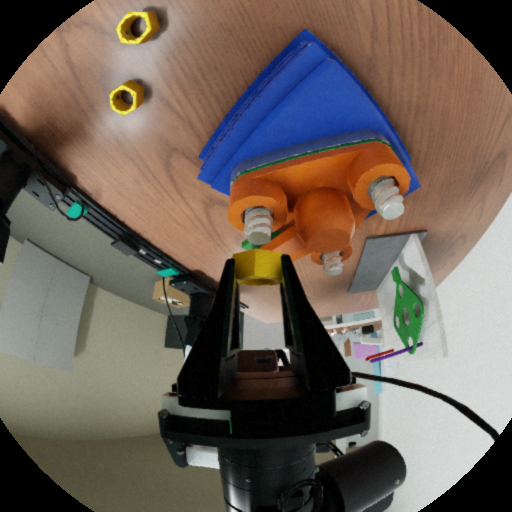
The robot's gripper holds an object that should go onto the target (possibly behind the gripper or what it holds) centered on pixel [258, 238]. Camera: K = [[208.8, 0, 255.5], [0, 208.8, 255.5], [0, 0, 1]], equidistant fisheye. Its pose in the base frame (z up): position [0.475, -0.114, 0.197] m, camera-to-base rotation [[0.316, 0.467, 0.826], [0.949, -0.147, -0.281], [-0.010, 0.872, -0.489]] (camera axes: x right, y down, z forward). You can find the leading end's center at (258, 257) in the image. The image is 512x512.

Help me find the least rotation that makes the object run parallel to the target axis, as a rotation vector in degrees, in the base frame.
[-4, -11, 0]

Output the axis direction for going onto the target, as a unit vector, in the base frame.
[0.00, 0.00, -1.00]

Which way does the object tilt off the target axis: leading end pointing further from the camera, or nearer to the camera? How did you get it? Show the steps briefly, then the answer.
If it were straight, the object would be seen about 61° from end-on
It's seen about 73° from end-on
Its tail end leans 73 - 61 = 12° further from the camera, so its leading end points nearer to the camera
Answer: Nearer

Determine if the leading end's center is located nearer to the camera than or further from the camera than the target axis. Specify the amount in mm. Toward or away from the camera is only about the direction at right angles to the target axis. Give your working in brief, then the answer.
Leading end at (258, 257), target at (258, 238)
Gap along the axis ≈ 13.8 mm
Pushed straight on, it lands at (258, 238)
Its miss has a component of 0.2 px further from the camera
Scale that way ≈ 0.84 px/mm
Offset = 0.2 / 0.84 = 0.2 mm
Answer: Further, 0.2 mm

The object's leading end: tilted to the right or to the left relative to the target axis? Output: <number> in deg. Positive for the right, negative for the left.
0

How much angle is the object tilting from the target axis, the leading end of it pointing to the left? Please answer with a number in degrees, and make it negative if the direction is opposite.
0
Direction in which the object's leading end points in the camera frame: [0.01, -0.95, 0.30]
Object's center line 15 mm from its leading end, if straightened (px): (258, 279)
